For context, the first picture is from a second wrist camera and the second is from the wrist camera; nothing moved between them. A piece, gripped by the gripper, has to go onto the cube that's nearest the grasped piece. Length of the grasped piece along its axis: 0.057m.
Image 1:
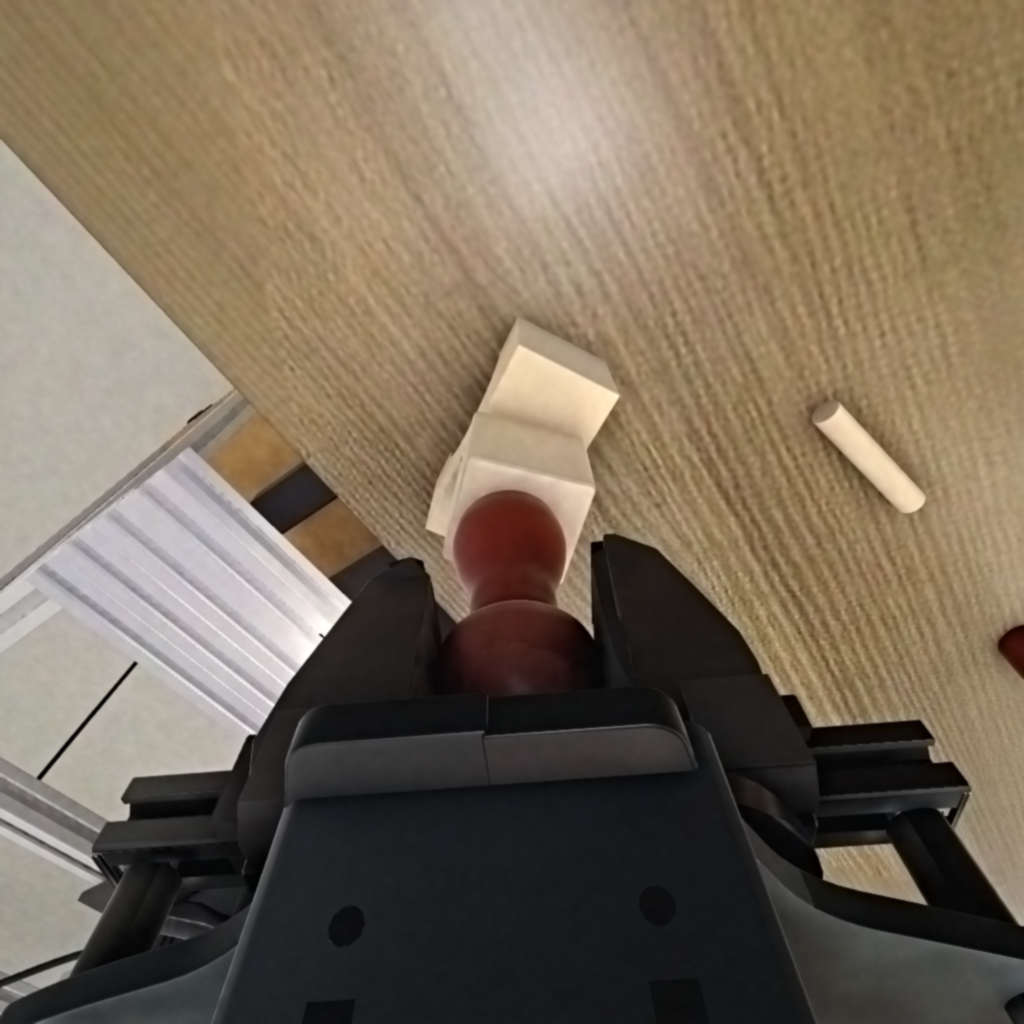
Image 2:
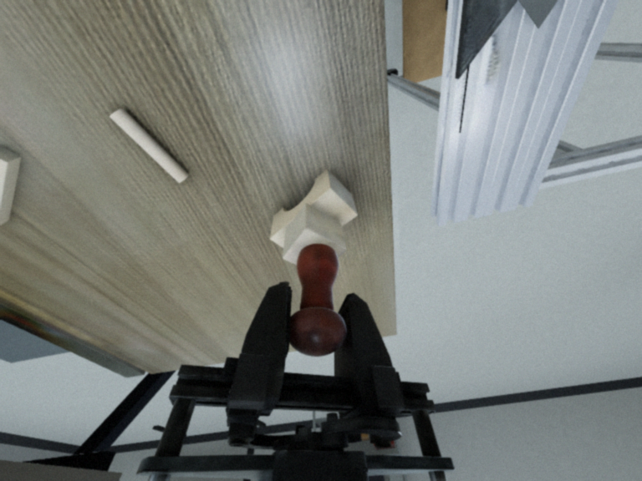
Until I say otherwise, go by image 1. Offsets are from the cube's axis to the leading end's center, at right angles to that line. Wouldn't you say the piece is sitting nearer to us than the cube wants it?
No
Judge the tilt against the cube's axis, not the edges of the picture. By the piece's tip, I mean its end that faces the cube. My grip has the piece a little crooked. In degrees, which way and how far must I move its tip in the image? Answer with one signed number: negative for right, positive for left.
-2.7°
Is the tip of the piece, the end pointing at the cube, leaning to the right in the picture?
No
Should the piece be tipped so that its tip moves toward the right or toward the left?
Its tip should move toward the right.
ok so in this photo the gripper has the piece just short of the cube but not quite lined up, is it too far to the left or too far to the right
too far to the left
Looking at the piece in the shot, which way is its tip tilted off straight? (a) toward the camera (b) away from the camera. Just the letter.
b
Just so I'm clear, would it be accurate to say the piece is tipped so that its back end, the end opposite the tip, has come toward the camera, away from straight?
Yes
